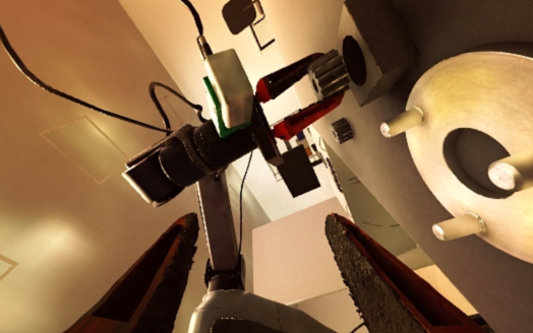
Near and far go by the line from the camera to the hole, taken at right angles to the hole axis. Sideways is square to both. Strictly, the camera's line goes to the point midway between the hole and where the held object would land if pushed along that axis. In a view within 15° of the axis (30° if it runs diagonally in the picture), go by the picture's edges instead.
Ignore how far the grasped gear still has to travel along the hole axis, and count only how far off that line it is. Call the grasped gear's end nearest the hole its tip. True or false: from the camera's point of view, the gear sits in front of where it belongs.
False
